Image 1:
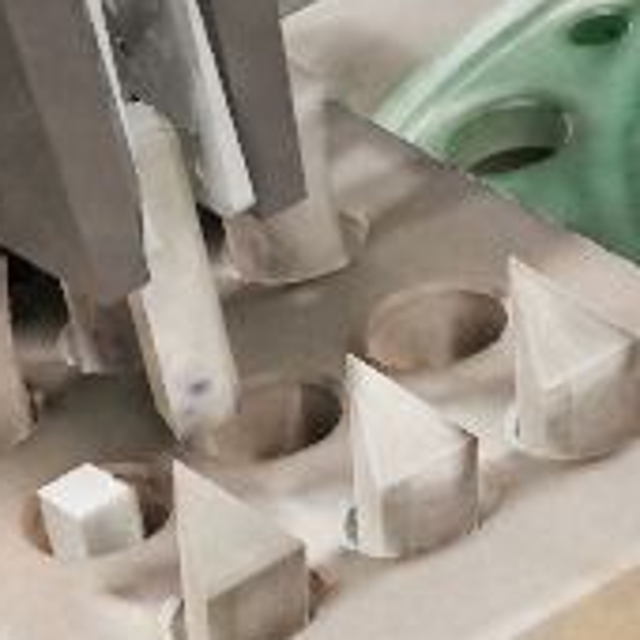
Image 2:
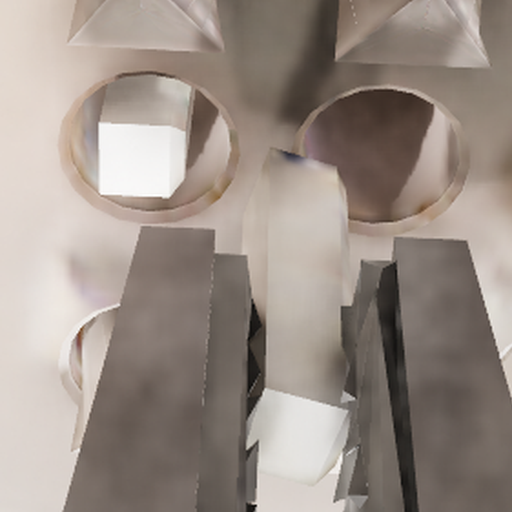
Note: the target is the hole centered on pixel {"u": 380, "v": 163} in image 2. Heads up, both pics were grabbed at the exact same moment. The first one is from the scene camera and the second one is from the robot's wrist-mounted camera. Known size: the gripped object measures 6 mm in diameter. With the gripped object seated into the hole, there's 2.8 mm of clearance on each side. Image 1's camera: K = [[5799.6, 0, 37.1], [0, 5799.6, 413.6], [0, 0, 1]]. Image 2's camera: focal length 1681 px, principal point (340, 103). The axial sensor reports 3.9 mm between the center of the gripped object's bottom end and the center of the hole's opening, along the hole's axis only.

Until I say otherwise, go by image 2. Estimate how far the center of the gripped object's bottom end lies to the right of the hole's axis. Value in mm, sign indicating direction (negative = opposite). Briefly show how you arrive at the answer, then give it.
Leading end at (296, 192), hole at (380, 163)
Gap along the axis ≈ 3.9 mm
Pushed straight in, it lands at (297, 163)
Its miss has a component of 83.0 px to the left
Scale that way ≈ 13.64 px/mm
Offset = 83.0 / 13.64 = 6.1 mm
Answer: -6.1

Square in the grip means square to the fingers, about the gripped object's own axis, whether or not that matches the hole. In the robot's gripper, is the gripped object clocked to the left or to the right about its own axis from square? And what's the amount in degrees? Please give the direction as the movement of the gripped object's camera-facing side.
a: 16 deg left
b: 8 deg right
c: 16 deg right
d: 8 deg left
c

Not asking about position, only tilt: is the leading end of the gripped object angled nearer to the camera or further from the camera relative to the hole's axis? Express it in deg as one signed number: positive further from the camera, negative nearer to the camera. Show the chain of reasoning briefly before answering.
Leading end at (296, 192)
20 mm back along its center line: (297, 367)
If it were straight, that would be at (294, 373)
The difference has a component of 5.8 px nearer to the camera
At about 12.84 px/mm, that's 5.8 / 12.84 = 0.5 mm
Its rear end leans asin(0.5 / 20) = 1° that way, so its leading end points further from the camera
Answer: 1

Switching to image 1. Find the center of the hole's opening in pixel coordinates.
(270, 415)

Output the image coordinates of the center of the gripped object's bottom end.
(202, 411)

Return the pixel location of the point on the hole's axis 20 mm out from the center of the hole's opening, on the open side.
(219, 206)

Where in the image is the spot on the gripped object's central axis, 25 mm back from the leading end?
(134, 142)

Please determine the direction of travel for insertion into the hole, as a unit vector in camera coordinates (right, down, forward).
[0.22, 0.82, 0.52]

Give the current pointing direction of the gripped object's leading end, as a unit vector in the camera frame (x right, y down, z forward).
[0.23, 0.84, 0.50]

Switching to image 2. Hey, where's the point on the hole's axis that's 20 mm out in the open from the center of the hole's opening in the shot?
(391, 333)

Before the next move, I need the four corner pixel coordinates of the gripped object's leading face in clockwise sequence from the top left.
(270, 146), (350, 170), (322, 237), (243, 214)

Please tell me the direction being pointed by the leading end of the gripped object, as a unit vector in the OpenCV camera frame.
[-0.02, -0.49, 0.87]

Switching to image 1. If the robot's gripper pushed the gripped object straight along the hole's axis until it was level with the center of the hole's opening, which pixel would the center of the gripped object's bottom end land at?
(212, 451)

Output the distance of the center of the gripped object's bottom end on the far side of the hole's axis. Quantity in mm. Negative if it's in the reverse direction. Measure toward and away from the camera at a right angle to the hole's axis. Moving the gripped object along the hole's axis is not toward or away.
-3.2

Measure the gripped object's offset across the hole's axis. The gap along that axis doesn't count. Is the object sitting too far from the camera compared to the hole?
No

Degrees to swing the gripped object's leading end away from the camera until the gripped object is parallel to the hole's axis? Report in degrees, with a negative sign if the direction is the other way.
1

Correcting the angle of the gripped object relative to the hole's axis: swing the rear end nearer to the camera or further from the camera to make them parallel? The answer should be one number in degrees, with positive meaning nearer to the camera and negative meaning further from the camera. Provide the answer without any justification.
1
